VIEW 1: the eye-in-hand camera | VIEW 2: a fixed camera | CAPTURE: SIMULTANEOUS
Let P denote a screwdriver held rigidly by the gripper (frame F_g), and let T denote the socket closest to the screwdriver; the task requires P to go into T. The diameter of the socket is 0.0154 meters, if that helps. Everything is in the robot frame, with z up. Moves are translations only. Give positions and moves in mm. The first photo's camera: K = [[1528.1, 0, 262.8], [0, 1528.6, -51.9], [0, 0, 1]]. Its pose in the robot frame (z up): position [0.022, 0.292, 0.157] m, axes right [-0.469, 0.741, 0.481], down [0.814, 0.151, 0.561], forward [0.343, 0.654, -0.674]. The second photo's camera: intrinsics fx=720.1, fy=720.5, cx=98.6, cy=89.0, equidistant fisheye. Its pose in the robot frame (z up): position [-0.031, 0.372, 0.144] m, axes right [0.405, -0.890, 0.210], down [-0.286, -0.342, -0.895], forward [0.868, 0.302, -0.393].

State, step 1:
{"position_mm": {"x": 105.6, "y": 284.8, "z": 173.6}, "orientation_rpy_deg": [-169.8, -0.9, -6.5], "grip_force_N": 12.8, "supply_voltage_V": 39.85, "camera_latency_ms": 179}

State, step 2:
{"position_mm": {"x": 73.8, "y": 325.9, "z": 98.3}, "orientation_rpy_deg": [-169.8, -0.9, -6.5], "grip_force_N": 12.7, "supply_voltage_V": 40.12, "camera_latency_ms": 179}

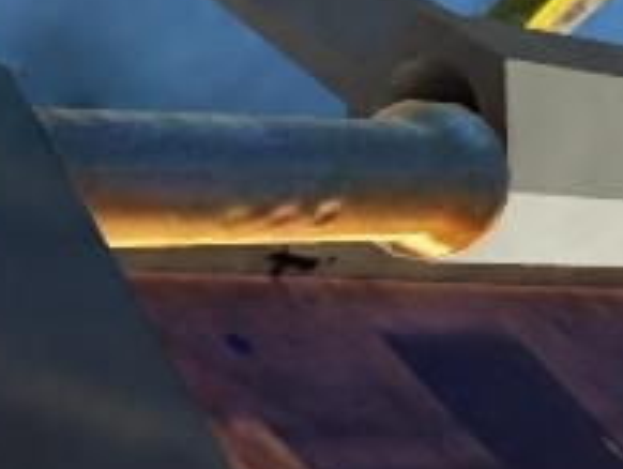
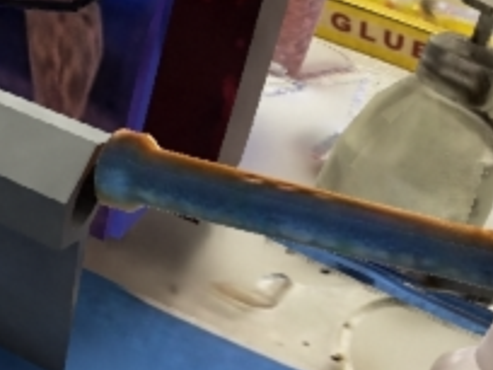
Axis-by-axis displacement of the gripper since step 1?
{"x": -31.8, "y": 41.1, "z": -75.3}

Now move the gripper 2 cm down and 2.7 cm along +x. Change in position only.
{"x": 27.0, "y": 0.0, "z": -20.0}

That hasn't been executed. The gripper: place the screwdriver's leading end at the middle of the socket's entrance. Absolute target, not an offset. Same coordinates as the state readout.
{"x": 73.6, "y": 328.2, "z": 91.1}
